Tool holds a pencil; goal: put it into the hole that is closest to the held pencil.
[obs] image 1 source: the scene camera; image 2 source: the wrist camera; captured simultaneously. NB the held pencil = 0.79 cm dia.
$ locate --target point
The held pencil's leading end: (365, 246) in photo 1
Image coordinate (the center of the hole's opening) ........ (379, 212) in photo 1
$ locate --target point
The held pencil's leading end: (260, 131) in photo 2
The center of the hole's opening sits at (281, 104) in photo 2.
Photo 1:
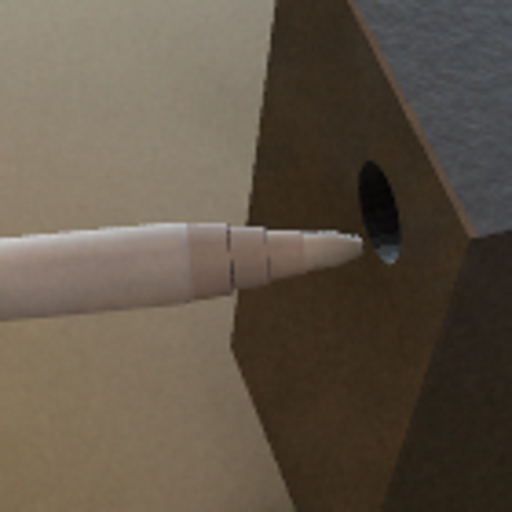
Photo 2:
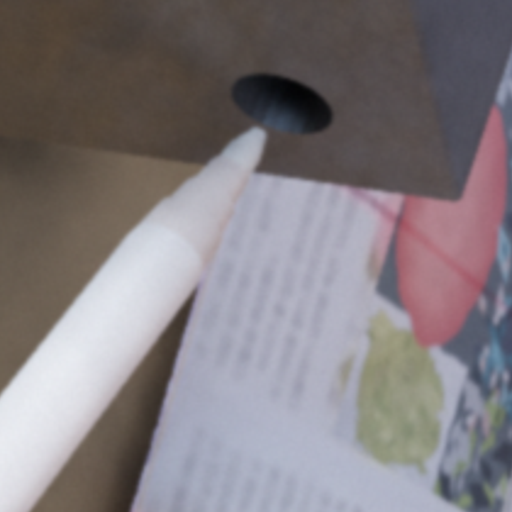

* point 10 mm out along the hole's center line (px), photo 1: (282, 235)
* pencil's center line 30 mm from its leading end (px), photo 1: (57, 275)
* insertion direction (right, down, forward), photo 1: [0.94, -0.23, 0.24]
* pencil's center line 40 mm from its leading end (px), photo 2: (24, 439)
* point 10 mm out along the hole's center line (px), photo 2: (246, 193)
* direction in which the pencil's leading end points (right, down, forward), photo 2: [0.58, -0.73, 0.36]
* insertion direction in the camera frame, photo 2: [0.39, -0.89, 0.23]
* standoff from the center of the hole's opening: 1.9 mm
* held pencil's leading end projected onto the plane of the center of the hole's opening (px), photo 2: (267, 114)
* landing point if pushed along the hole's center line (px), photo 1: (384, 241)

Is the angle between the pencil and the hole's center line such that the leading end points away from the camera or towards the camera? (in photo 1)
towards

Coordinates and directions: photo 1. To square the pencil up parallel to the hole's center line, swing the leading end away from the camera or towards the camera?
away
